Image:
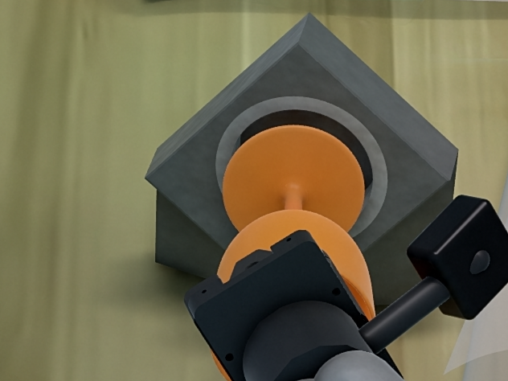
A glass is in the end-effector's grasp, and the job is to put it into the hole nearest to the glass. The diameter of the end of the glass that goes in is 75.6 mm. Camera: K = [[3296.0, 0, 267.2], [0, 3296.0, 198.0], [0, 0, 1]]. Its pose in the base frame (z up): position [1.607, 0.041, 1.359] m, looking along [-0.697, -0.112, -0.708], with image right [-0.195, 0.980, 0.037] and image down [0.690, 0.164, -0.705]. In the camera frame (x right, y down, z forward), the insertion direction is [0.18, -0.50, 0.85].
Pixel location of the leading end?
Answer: [293, 189]
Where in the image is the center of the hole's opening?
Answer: [301, 173]
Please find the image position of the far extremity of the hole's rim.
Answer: [281, 231]
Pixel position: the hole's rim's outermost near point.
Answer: [321, 114]
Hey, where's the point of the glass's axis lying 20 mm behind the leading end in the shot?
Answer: [293, 205]
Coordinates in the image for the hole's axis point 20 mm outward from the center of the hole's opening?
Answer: [294, 191]
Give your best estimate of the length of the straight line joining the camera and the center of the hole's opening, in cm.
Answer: 176.6 cm
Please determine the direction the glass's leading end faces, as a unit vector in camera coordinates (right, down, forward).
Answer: [0.01, -0.43, 0.90]
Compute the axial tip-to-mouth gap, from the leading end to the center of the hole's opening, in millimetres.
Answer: 13 mm
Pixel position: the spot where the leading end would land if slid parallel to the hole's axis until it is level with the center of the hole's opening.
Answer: [297, 177]
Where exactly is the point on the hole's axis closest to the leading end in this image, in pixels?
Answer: [296, 185]
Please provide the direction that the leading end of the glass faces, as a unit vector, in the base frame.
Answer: [-0.93, -0.16, -0.34]
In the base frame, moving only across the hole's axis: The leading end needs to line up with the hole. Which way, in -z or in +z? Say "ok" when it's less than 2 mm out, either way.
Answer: +z
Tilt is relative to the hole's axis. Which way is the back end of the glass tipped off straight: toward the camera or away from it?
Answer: The back end is tipped toward the camera.
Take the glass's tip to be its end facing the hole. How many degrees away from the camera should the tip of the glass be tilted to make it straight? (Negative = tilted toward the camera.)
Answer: -8°
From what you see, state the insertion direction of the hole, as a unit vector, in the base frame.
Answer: [-0.97, 0.00, -0.24]
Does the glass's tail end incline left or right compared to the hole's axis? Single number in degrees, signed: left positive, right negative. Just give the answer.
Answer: -8
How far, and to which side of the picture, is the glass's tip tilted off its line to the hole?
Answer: 8° to the left
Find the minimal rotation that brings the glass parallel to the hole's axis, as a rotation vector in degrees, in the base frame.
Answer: [2, 6, -9]
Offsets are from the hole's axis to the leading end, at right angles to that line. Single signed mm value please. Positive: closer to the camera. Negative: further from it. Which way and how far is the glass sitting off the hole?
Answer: -3
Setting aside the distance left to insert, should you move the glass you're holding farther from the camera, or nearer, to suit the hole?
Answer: Nearer
